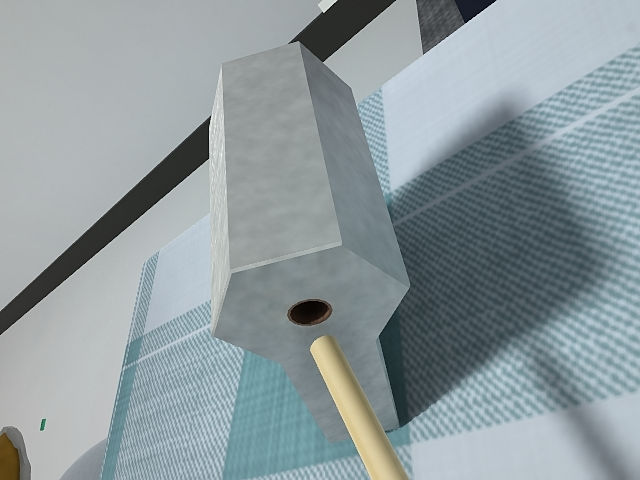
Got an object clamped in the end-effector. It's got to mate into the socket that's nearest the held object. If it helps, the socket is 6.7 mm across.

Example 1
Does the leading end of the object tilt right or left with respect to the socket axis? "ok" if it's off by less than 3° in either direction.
Left
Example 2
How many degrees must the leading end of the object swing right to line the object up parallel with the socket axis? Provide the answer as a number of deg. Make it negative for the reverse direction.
15
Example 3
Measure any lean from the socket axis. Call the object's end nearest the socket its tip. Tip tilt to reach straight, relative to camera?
2° toward the camera.
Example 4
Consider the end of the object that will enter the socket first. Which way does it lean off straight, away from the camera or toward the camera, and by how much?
Away from the camera, 2°
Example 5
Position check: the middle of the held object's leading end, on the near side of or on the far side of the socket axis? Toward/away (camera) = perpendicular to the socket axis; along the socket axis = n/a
Far side
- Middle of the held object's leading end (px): [322, 343]
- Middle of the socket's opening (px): [309, 312]
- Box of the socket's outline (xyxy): [290, 300, 329, 324]
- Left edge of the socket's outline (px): [290, 315]
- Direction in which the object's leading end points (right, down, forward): [-0.38, -0.64, 0.67]
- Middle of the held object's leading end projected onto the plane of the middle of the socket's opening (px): [319, 328]
